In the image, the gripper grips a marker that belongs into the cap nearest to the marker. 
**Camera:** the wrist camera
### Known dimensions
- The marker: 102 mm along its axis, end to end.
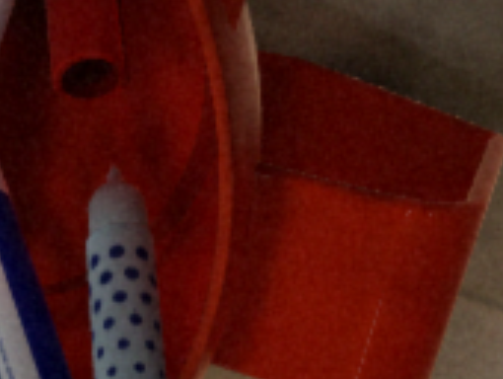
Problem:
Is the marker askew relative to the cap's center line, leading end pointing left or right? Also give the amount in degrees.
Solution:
right, 1.2°
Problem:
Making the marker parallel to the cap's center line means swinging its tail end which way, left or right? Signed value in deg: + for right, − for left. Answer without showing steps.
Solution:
+1.2
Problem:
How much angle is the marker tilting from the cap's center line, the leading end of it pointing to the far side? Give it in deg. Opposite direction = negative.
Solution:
+3.5
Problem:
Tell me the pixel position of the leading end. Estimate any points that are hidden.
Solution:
x=113, y=165
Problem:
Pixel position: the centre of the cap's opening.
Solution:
x=90, y=79
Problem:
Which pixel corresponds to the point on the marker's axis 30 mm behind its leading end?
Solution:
x=126, y=326
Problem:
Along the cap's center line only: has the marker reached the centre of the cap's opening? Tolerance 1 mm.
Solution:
no
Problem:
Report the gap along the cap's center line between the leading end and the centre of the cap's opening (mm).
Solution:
15 mm
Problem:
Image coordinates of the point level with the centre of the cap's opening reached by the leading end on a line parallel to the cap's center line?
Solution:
x=105, y=87
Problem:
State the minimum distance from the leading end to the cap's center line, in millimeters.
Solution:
3 mm
